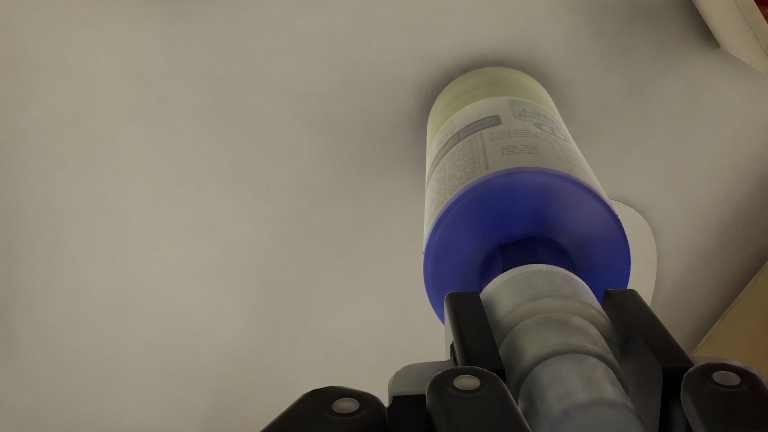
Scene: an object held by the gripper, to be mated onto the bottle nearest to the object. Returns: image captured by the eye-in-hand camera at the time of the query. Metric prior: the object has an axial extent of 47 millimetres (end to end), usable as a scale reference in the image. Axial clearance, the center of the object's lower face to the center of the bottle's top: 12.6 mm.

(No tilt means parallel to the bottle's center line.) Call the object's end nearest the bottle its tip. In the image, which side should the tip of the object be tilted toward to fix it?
Right

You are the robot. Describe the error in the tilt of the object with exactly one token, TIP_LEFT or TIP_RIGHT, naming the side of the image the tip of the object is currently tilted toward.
TIP_LEFT

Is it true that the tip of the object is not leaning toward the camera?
Yes

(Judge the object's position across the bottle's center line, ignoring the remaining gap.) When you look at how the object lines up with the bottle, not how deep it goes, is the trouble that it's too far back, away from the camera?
No
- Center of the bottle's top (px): (533, 306)
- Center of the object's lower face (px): (534, 325)
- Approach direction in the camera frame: [0.05, -0.37, 0.93]
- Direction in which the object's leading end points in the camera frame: [-0.01, -0.28, 0.96]
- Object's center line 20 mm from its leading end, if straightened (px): (546, 379)
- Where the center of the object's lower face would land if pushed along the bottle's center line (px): (527, 297)
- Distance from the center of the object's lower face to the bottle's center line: 3 mm
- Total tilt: 7°
